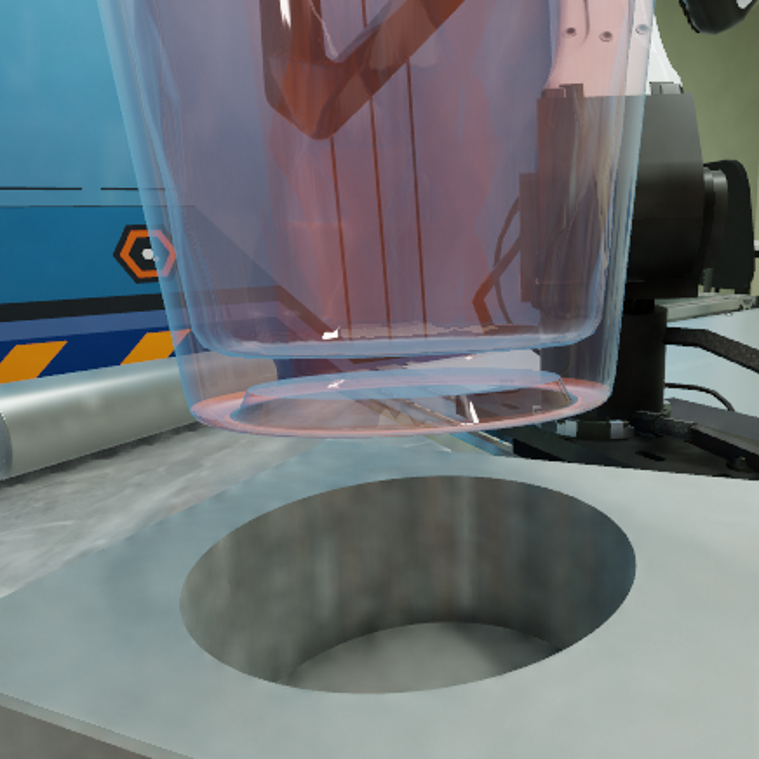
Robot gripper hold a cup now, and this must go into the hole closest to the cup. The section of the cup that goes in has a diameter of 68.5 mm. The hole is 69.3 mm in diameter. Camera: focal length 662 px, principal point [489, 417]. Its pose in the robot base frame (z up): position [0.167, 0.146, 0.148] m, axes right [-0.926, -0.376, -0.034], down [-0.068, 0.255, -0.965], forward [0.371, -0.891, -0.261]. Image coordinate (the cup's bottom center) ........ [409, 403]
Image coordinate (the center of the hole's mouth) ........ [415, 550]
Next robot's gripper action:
Swing the cup's top 6° towards the camera, pivoting on its bottom. Shift the cup 0.6 mm left and 0.9 mm towards the camera. Then push it straight in.
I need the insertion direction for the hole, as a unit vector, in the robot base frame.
[0.00, 0.00, -1.00]
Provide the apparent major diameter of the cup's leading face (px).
420 px
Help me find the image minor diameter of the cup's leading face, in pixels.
55 px
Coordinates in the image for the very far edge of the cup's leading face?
[407, 384]
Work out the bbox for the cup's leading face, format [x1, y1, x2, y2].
[191, 383, 611, 441]
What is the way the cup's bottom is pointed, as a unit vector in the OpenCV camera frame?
[0.03, 0.99, 0.15]
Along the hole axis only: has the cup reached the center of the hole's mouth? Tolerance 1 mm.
no
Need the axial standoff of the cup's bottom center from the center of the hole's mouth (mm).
24.1 mm
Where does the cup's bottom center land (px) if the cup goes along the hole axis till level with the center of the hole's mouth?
[418, 547]
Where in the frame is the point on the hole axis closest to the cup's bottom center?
[405, 405]
